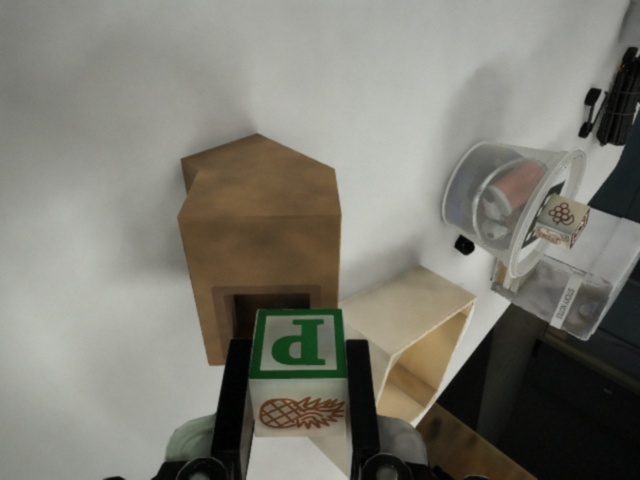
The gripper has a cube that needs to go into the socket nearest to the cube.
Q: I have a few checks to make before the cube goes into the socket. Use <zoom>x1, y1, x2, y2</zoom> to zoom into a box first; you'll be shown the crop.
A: <zoom>160, 200, 440, 480</zoom>
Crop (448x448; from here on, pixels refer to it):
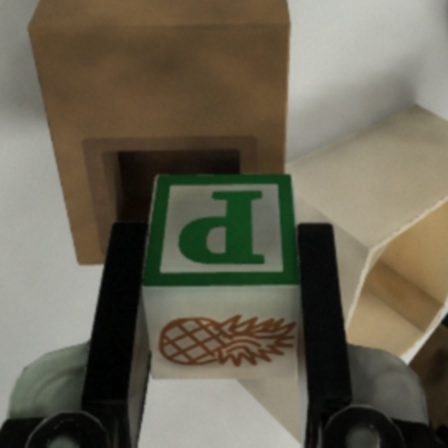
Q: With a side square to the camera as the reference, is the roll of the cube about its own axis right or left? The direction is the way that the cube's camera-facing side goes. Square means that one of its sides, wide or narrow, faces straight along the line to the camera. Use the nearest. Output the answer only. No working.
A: Left
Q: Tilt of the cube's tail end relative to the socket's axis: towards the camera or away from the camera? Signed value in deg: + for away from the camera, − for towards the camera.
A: 0
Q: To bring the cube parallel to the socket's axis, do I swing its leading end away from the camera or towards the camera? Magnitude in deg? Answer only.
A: 0°
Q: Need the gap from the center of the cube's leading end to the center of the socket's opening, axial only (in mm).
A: 16.8 mm
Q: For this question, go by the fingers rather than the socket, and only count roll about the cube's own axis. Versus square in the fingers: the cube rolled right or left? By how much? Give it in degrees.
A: 0°
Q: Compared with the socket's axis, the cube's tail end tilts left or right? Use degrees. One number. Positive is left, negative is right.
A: 1
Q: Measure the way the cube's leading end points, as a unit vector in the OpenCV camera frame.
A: [-0.02, -0.57, 0.82]
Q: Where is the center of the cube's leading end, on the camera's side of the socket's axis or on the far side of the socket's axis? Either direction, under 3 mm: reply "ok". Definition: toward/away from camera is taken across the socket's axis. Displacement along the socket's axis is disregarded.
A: Camera's side
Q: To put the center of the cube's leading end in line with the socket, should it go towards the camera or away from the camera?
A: Away
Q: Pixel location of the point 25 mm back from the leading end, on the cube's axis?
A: (223, 316)
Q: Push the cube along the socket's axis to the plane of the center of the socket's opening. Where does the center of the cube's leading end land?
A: (225, 168)
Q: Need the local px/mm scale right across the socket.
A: 4.0
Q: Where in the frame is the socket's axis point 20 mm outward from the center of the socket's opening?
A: (169, 263)
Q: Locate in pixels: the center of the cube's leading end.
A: (225, 220)
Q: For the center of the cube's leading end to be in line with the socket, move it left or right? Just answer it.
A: Left
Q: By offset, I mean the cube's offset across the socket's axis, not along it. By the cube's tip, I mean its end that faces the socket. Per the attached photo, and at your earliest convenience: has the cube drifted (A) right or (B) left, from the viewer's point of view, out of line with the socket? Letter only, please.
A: A
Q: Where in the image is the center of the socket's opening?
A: (174, 199)
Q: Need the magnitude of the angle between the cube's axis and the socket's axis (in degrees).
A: 1°
